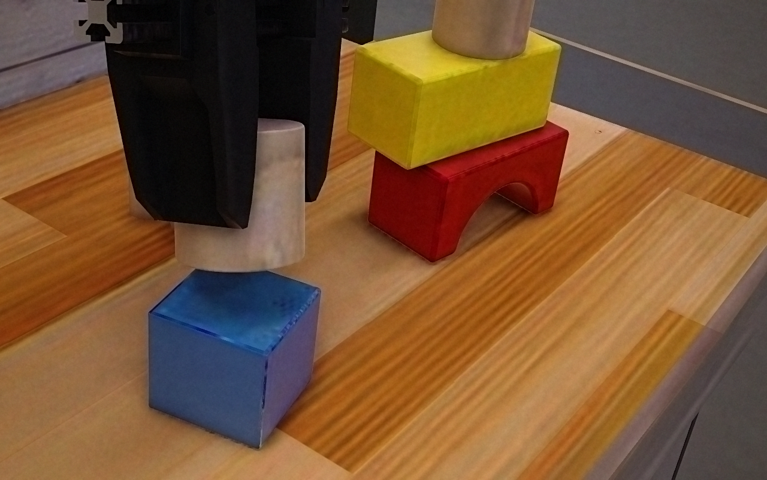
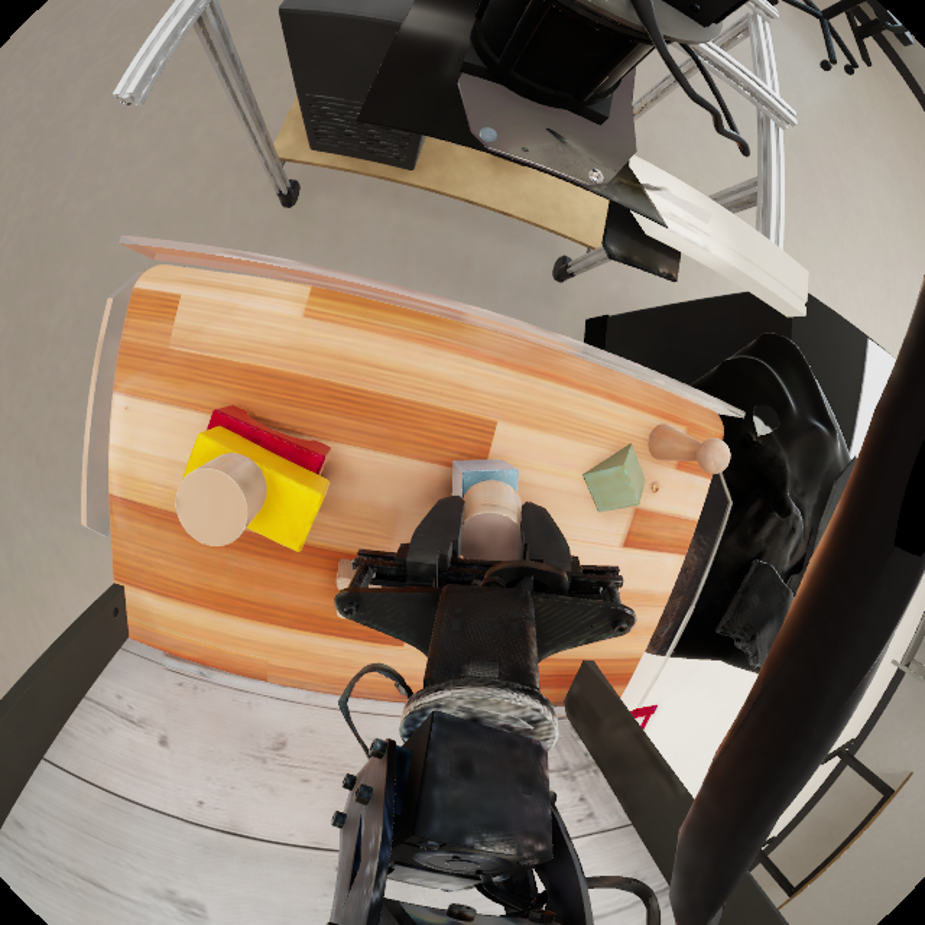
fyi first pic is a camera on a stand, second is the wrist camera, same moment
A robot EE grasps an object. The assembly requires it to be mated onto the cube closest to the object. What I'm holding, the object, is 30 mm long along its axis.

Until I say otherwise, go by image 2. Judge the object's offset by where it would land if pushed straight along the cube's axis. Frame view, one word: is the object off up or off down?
down
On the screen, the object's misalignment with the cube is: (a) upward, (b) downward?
(b) downward
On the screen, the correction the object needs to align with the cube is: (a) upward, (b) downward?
(a) upward
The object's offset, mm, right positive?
-2 mm
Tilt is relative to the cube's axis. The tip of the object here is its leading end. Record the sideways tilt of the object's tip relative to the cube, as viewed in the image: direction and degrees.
Right, 16°
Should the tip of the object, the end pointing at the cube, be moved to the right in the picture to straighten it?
No
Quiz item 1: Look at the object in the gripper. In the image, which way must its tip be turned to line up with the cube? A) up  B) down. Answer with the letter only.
B
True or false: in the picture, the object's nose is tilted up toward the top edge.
True
